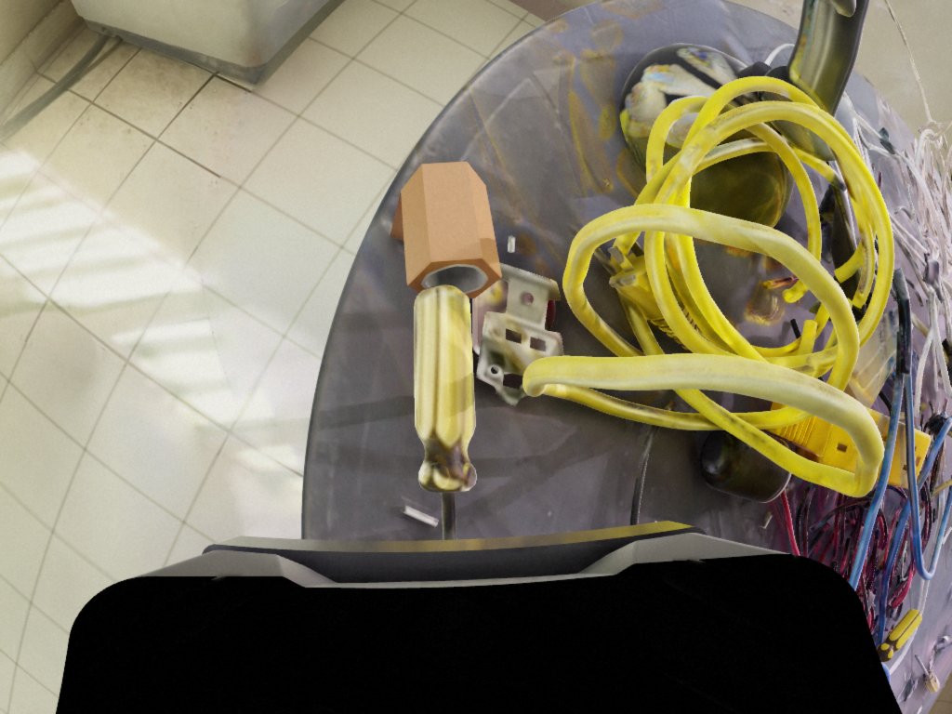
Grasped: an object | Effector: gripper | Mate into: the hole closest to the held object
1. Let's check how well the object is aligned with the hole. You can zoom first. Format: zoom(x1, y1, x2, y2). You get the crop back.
zoom(300, 220, 540, 460)
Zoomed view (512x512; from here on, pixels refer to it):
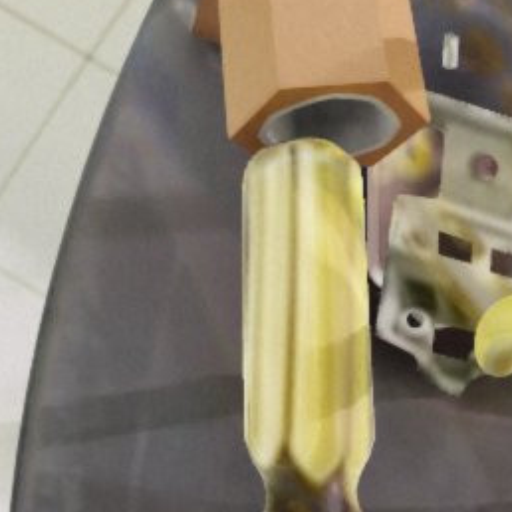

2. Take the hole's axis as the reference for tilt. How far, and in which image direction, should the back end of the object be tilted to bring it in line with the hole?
4° to the right

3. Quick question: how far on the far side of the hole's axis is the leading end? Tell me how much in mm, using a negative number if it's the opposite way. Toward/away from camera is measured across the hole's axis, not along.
-0.3
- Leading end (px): [301, 149]
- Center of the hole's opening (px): [330, 130]
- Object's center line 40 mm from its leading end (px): [309, 403]
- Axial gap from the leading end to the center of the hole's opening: 3.0 mm
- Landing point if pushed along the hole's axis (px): [300, 133]
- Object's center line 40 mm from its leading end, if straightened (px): [330, 400]
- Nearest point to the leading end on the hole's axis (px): [332, 147]
